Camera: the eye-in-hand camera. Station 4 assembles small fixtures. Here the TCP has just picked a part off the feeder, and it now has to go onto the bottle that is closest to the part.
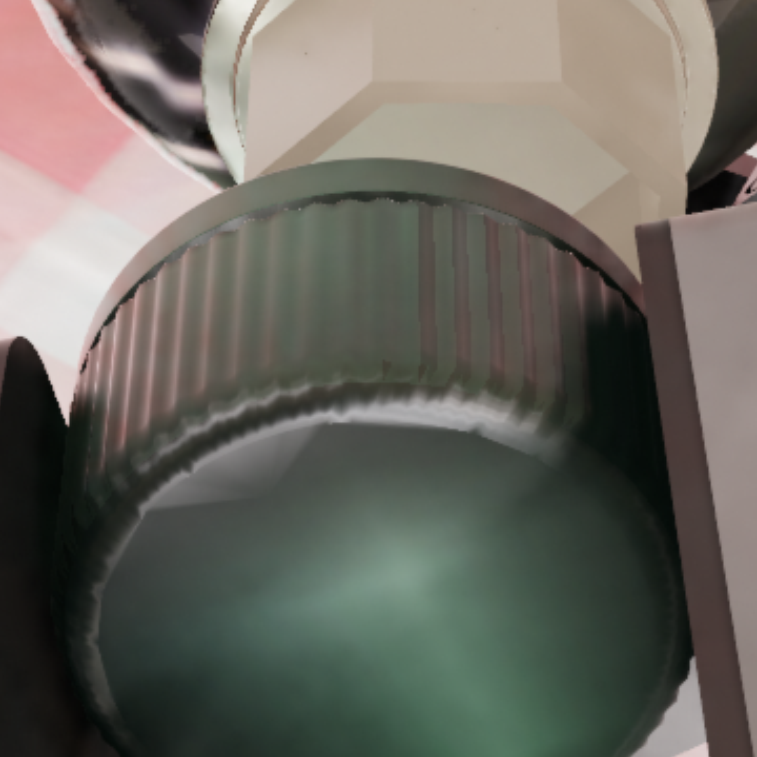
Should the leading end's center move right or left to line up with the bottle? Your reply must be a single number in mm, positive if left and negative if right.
-4.4
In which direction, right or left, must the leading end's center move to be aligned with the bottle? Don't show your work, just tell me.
right
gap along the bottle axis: 11.6 mm
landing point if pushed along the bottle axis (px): (379, 261)
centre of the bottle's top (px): (463, 258)
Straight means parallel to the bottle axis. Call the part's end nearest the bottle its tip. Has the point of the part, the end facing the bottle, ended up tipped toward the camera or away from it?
Away from it
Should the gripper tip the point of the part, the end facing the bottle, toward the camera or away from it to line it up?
Toward the camera
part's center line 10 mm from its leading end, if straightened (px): (375, 552)
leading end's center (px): (377, 409)
